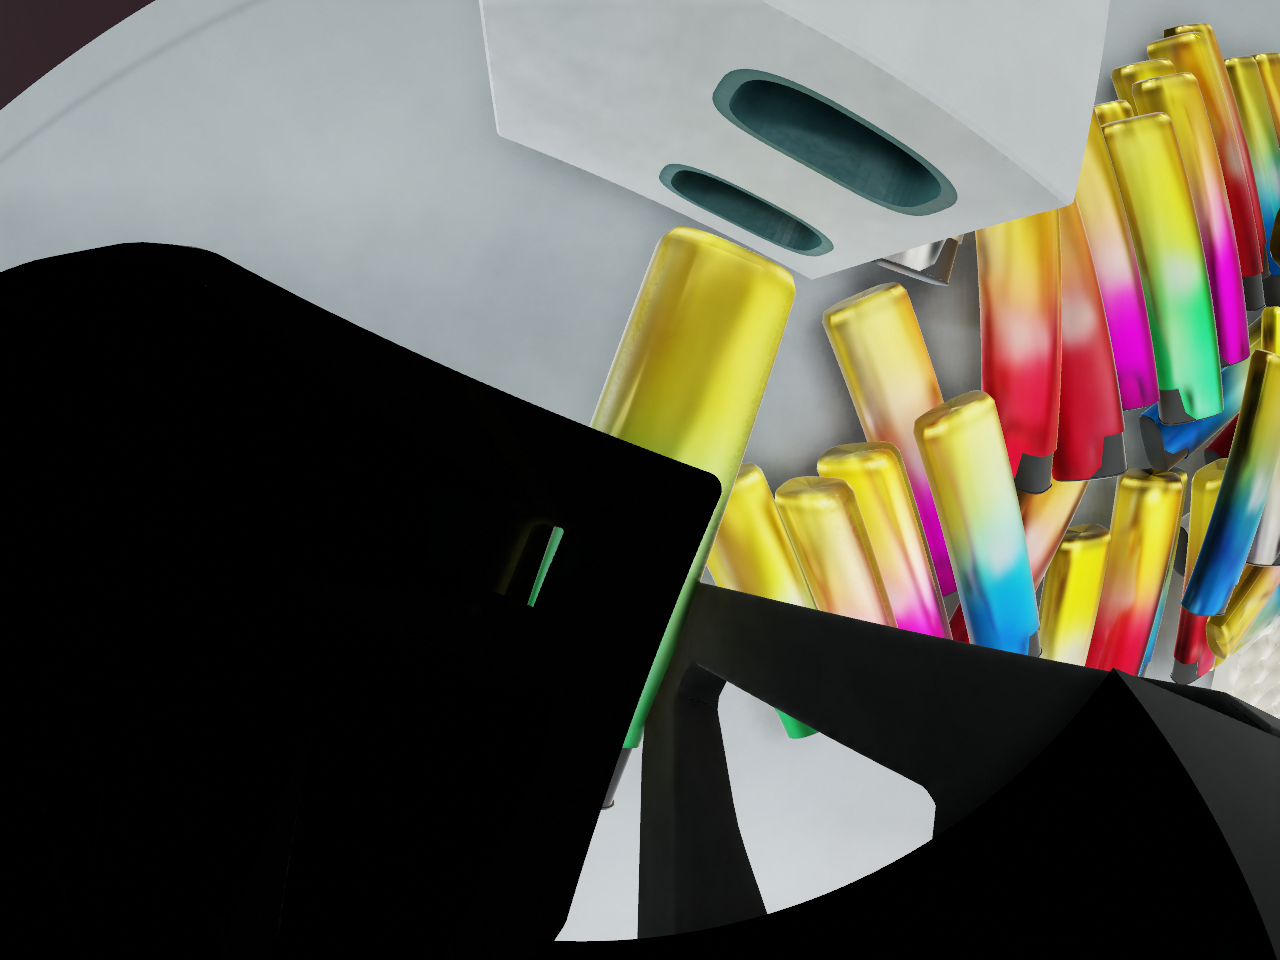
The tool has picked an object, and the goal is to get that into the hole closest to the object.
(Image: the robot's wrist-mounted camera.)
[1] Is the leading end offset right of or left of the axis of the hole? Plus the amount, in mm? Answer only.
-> Right, 0.5 mm

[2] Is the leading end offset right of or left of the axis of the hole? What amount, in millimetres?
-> Right, 0.5 mm

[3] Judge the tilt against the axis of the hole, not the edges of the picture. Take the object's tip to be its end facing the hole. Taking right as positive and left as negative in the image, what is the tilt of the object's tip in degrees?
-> -4°

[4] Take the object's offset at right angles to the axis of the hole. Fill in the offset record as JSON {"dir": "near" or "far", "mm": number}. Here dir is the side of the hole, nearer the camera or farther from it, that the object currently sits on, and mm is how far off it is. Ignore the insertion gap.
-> {"dir": "near", "mm": 2.8}

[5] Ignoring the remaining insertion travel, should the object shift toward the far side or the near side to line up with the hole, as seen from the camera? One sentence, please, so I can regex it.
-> It should shift toward the far side.

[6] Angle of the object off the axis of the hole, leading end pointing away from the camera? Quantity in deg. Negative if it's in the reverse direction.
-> 7
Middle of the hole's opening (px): [746, 211]
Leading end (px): [731, 254]
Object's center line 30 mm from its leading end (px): [664, 449]
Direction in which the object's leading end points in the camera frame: [0.33, -0.94, 0.04]
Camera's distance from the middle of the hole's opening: 10.2 cm
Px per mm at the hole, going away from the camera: 2.2
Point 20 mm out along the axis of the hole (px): [695, 329]

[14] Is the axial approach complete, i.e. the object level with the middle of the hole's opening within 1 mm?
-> No
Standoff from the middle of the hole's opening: 8.0 mm
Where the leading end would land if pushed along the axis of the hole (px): [752, 207]
